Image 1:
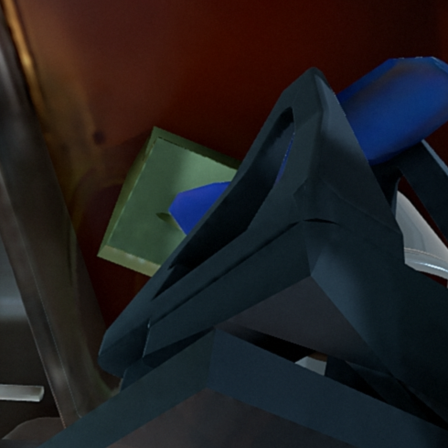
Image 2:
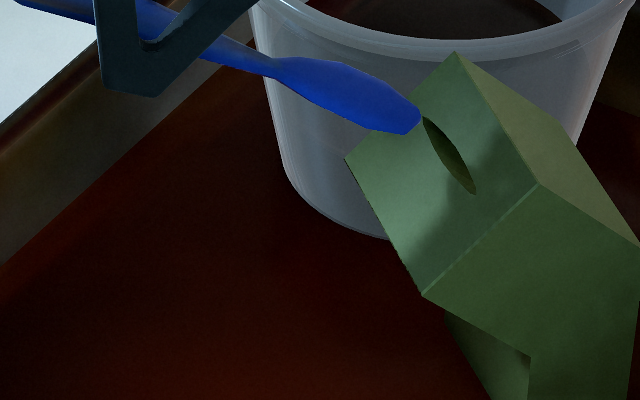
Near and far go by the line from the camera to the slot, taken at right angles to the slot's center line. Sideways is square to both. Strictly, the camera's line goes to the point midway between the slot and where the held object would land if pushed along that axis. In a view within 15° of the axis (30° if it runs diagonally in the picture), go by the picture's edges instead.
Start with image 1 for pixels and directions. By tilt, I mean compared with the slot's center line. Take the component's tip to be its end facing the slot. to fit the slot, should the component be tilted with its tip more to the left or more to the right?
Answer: right
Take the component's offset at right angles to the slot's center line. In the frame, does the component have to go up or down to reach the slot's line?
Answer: It has to go up in the frame.
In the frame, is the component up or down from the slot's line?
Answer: It's down from the line in the frame.
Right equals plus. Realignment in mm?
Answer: 7 mm
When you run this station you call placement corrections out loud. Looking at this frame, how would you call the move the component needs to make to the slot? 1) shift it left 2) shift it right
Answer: 2
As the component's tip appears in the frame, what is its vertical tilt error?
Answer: Tip tilted down
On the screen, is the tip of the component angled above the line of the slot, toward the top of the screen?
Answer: No
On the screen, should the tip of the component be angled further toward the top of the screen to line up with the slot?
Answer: Yes
